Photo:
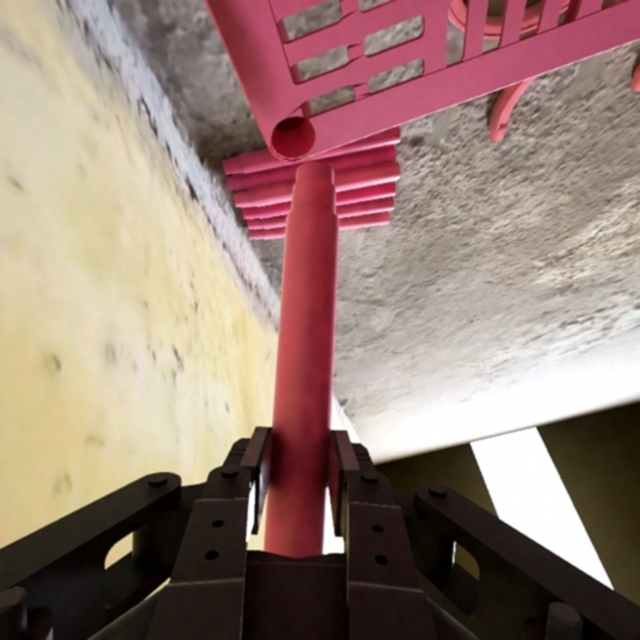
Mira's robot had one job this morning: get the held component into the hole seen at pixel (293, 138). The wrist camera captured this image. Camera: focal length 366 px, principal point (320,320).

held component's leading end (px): (315,172)
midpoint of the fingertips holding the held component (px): (300,458)
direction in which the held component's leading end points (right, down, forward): [0.05, -0.98, 0.20]
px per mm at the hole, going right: 2.1
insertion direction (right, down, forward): [-0.19, -0.85, 0.48]
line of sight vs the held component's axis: 57°
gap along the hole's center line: 14.9 mm
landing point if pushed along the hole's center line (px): (309,153)
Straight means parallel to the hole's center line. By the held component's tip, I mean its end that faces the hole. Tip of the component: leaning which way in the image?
Right
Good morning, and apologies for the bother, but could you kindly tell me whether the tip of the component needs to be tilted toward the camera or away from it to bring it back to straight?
Away
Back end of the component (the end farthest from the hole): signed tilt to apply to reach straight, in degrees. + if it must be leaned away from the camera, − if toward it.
-16°
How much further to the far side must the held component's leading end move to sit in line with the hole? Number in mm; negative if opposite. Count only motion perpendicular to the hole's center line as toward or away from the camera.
-10.5
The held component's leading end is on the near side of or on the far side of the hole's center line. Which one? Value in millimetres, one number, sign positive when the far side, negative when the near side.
+10.5
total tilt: 23°
